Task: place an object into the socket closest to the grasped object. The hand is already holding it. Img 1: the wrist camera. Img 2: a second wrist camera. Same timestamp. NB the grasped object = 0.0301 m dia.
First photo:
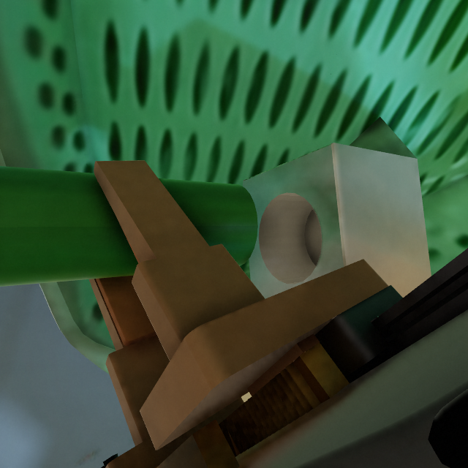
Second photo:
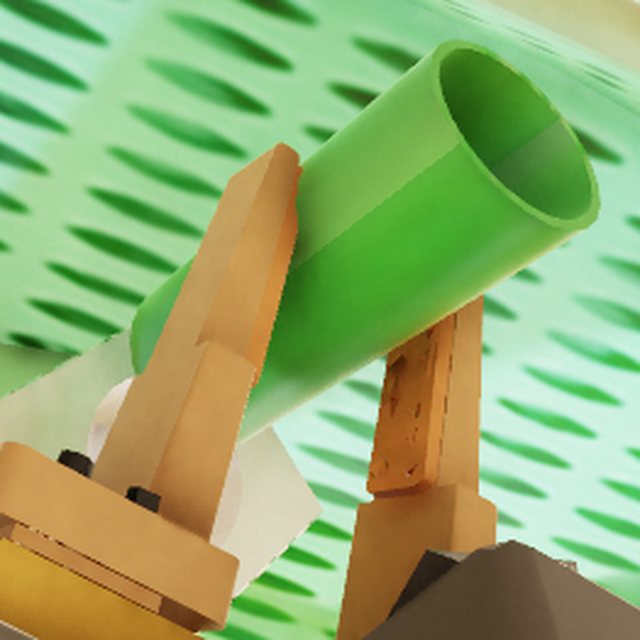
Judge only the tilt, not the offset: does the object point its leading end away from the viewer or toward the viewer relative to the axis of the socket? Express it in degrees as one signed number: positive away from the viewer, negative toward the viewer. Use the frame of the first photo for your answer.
-1
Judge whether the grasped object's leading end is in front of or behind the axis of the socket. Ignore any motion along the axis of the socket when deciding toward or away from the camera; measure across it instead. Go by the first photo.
Behind
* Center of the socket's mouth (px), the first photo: [286, 238]
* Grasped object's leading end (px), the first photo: [233, 225]
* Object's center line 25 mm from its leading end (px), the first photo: [168, 225]
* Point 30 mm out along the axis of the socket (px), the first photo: [215, 241]
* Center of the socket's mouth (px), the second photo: [167, 465]
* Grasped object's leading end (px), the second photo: [202, 361]
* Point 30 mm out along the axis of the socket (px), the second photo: [266, 404]
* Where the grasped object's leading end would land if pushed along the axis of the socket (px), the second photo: [157, 392]
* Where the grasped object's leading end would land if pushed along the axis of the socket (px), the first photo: [265, 225]
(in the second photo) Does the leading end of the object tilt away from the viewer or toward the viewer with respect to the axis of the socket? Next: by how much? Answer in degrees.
Toward, 1°
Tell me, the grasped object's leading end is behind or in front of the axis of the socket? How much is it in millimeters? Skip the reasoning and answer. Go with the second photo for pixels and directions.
Behind, 6.1 mm
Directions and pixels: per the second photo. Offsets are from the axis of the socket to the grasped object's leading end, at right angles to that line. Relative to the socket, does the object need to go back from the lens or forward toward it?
Forward toward the lens, 6.1 mm.
